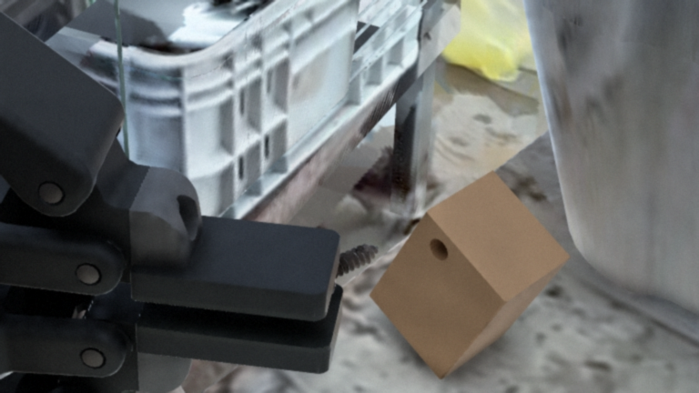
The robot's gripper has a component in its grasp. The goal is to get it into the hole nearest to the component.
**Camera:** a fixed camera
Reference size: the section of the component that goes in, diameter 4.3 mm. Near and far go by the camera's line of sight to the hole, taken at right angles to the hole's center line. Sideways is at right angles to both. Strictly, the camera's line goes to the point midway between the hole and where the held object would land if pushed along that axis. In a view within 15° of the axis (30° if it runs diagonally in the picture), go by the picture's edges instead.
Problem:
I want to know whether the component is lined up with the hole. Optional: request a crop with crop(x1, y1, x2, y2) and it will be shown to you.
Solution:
crop(350, 120, 510, 280)
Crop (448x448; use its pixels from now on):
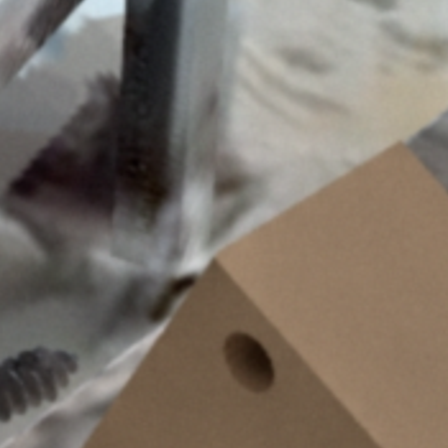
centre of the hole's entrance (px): (248, 362)
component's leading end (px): (74, 360)
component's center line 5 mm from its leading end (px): (20, 384)
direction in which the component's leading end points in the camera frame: [0.79, -0.33, 0.51]
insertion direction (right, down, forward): [0.70, -0.41, 0.58]
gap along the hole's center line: 18.8 mm
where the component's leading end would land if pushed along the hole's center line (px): (247, 254)
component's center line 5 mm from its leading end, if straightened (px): (26, 390)

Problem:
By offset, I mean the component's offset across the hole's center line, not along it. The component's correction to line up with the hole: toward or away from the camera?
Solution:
Away

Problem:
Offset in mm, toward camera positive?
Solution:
7.0 mm

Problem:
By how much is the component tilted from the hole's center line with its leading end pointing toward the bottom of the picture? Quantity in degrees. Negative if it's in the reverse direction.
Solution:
7

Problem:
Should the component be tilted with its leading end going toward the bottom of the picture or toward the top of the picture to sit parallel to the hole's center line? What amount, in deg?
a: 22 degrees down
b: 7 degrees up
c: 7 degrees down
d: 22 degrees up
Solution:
b

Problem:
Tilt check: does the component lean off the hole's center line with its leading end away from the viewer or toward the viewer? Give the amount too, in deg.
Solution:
toward, 4 degrees
